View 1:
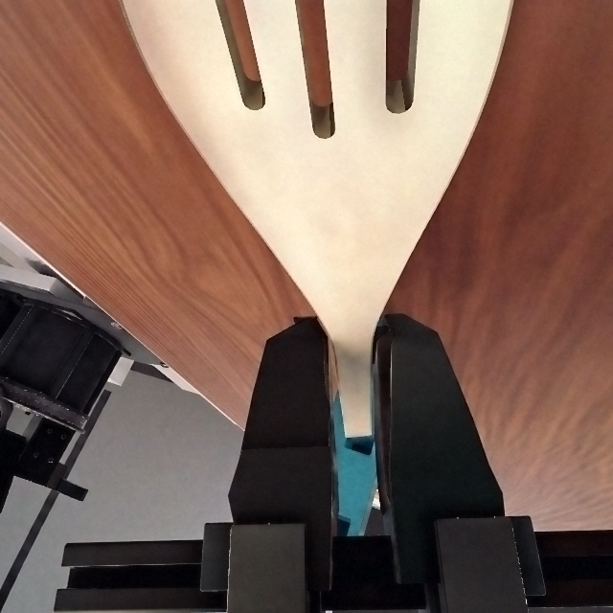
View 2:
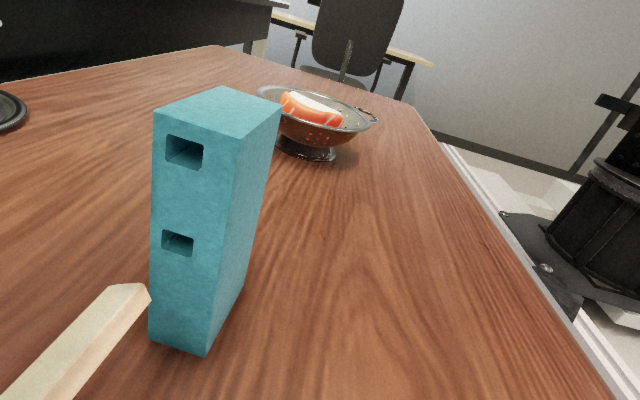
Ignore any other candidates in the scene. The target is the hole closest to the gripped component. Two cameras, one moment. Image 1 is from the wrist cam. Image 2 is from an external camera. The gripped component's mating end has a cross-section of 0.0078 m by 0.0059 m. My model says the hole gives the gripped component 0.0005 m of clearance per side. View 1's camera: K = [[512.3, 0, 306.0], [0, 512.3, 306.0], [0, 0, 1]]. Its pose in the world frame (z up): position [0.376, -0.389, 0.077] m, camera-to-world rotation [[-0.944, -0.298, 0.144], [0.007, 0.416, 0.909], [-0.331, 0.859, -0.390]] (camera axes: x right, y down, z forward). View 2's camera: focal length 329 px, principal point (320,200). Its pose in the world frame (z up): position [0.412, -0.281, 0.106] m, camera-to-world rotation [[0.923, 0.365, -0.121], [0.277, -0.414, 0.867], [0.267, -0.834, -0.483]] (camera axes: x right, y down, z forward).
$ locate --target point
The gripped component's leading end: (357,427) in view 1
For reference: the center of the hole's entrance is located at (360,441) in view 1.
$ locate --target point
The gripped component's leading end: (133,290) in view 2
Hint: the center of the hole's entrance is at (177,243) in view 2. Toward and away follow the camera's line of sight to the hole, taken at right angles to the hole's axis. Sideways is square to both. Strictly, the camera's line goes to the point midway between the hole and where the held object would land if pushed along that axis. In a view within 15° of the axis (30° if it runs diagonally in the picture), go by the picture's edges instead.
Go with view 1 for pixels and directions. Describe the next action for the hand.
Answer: Tilt the gripped component's back end 2 degrees toward the bottom of the picture, pivoting on its leading end. Twist it 21 degrees clockwise, as seen from its back end. Then slide it straight in.
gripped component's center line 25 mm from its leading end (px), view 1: (354,400)
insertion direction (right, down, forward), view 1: [0.13, 0.45, 0.88]
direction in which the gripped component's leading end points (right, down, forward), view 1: [0.12, 0.49, 0.87]
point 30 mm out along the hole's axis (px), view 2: (90,336)
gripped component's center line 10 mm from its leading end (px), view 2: (99,328)
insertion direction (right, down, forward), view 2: [0.16, -0.46, 0.88]
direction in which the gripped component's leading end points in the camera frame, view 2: [0.16, -0.49, 0.86]
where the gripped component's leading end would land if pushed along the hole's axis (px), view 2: (177,243)
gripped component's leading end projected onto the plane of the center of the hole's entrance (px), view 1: (359,441)
